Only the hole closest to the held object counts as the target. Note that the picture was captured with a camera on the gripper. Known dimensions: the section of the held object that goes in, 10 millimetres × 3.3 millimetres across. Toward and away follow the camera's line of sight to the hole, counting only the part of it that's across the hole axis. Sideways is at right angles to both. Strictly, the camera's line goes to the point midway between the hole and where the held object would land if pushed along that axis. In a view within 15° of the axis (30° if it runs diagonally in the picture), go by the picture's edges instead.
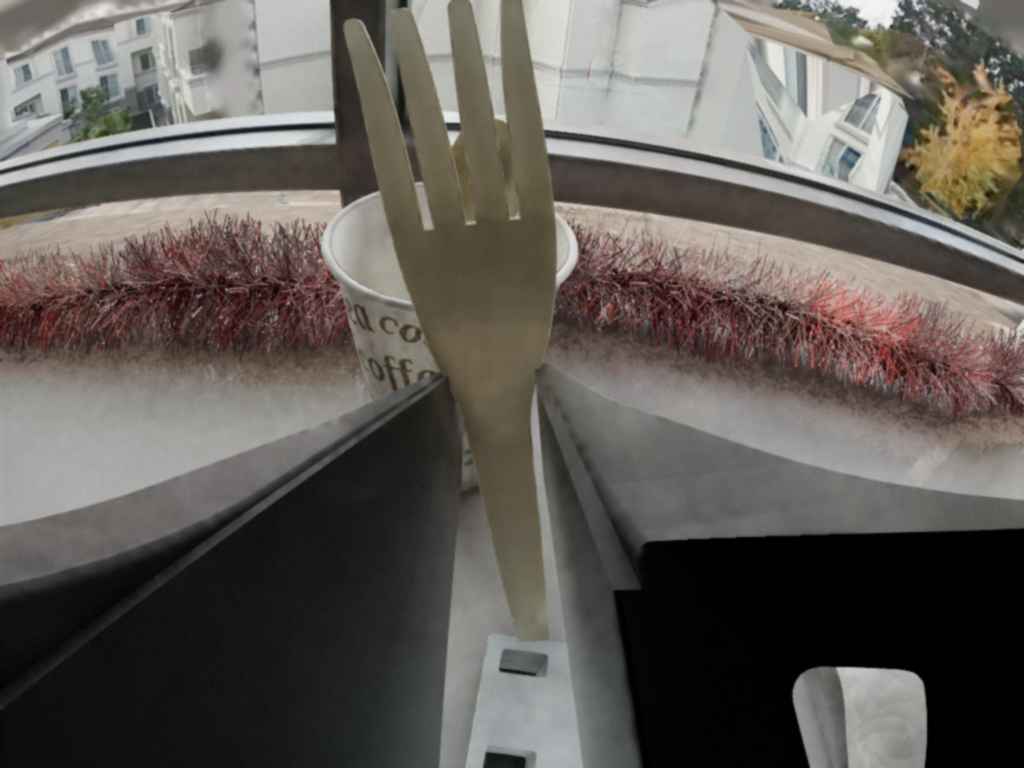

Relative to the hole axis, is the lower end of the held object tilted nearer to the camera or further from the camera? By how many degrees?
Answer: Nearer, 1°
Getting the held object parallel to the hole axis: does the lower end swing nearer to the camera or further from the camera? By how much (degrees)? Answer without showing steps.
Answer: Further, 1°
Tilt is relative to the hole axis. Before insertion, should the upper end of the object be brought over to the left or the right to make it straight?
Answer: right
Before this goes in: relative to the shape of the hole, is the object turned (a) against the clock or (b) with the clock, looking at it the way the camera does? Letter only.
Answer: a
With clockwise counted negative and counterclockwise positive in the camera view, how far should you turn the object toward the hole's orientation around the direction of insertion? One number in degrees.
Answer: -8°
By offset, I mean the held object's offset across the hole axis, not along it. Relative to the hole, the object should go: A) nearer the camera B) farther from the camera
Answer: A
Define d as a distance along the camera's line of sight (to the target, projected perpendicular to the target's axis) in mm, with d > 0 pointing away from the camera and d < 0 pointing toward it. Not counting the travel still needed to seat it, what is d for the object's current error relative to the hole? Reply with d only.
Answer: 6.8
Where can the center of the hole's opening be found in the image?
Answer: (523, 662)
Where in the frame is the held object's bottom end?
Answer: (534, 636)
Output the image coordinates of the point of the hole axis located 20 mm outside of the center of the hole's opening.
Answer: (532, 645)
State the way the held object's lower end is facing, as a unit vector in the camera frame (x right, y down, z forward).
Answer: [0.10, 0.78, 0.62]
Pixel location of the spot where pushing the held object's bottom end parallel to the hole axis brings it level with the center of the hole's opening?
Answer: (531, 643)
